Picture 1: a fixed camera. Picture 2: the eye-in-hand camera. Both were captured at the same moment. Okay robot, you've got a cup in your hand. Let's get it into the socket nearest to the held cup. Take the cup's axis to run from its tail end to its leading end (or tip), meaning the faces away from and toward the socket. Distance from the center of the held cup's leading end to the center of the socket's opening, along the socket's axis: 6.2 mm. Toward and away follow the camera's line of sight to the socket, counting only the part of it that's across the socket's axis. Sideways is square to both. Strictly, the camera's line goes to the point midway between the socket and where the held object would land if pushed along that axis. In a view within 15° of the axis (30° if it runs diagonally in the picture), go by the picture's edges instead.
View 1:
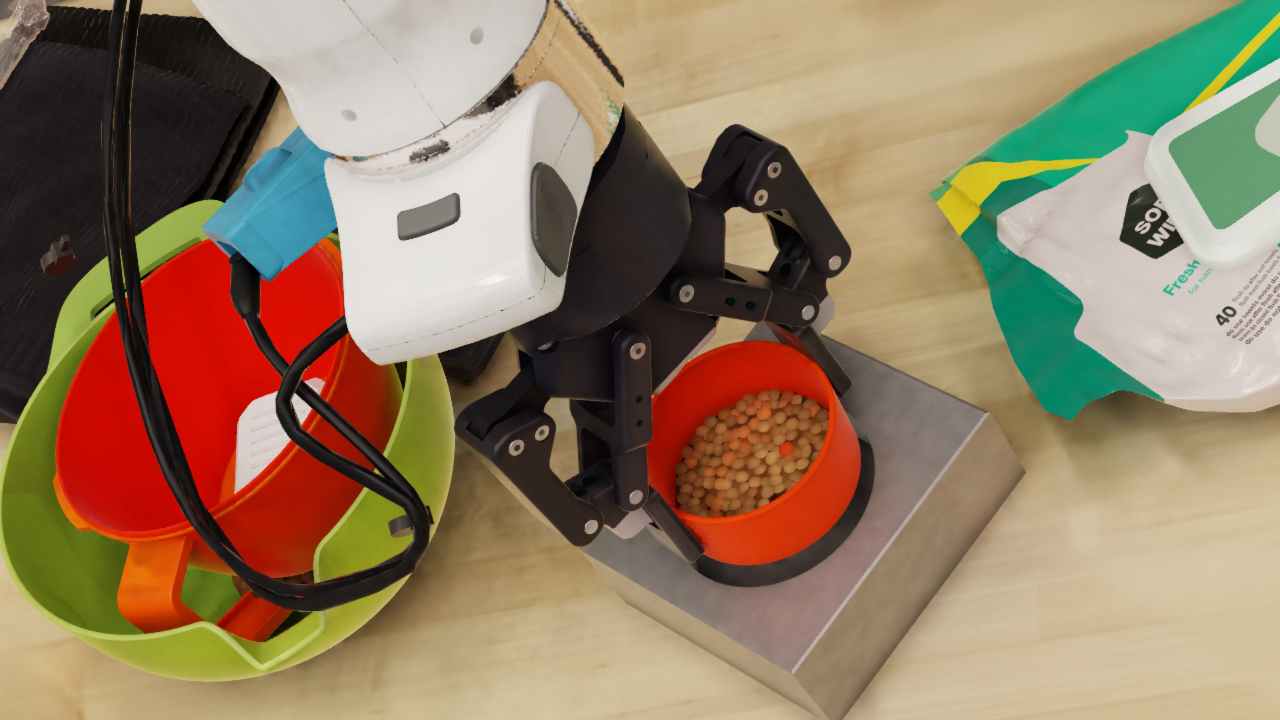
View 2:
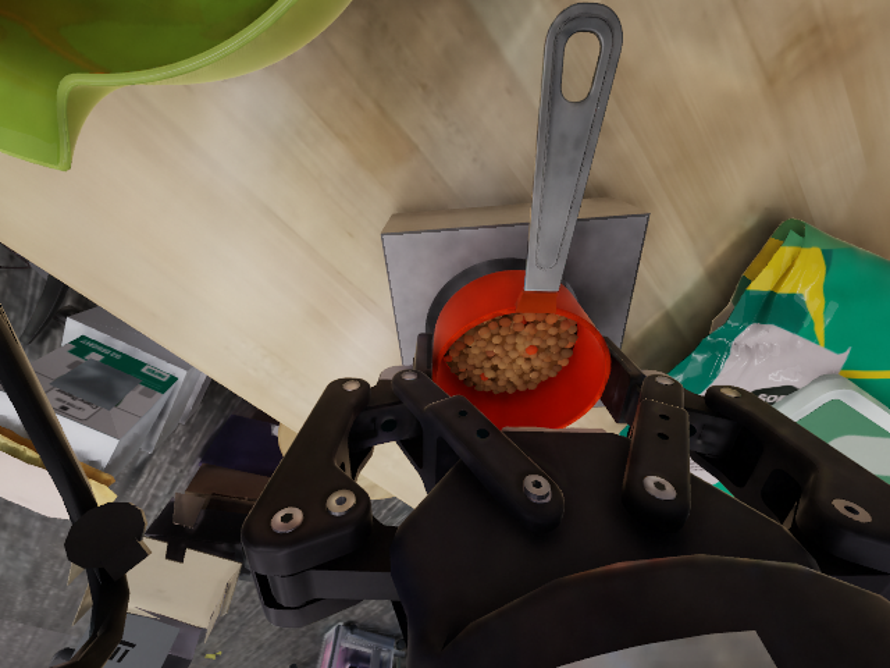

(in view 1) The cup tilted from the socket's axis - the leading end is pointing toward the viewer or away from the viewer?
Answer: away

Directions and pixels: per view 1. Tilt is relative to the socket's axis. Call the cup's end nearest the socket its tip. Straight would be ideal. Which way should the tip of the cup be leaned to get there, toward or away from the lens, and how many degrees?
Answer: Toward the lens, 3°

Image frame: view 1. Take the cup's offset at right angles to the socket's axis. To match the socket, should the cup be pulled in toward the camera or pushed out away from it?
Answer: Pulled in

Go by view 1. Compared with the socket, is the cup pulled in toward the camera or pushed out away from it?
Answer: Pushed out

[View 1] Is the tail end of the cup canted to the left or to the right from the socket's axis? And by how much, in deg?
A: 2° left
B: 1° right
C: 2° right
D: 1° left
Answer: C
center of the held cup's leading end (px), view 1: [765, 476]
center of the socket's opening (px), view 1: [771, 490]
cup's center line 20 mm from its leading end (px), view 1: [746, 448]
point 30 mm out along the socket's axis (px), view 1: [738, 446]
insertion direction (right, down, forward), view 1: [0.42, 0.55, 0.72]
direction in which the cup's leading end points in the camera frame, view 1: [0.36, 0.53, 0.76]
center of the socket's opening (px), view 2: [502, 332]
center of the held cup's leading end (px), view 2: [507, 336]
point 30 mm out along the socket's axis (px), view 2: [511, 367]
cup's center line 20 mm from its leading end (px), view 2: [514, 362]
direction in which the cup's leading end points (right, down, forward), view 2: [-0.01, -0.57, 0.82]
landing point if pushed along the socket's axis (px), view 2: [505, 330]
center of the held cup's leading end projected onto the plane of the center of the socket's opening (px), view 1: [771, 485]
